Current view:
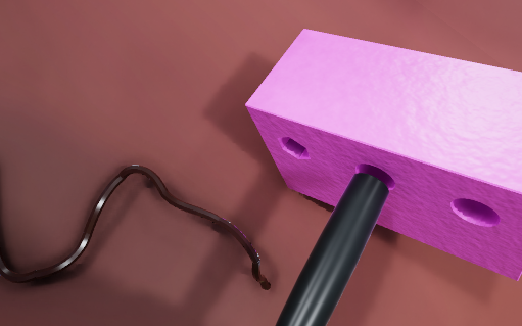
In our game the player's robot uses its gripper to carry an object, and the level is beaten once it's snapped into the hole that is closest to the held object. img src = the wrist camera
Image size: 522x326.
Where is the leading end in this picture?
[371, 183]
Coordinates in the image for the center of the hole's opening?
[375, 177]
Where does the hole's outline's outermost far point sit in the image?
[370, 185]
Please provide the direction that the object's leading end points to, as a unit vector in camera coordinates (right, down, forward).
[0.47, -0.76, 0.45]
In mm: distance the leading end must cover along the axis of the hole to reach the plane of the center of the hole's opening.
5 mm
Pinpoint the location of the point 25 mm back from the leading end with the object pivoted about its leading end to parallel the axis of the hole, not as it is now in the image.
[348, 227]
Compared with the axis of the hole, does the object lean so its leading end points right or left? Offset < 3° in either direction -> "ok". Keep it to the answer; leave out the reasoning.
ok
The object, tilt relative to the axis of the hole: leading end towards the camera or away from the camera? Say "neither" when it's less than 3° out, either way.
neither
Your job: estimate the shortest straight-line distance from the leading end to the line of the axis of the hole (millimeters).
2
